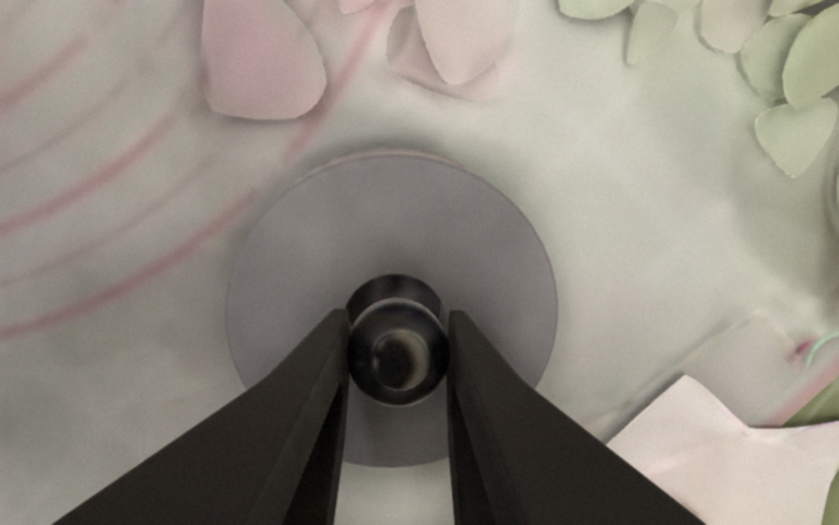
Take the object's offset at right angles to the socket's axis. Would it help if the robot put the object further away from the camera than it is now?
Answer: No
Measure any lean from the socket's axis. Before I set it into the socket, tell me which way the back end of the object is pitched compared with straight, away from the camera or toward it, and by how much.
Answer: Toward the camera by 19.3°
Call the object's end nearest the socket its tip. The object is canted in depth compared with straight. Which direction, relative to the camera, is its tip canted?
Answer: Away from the camera
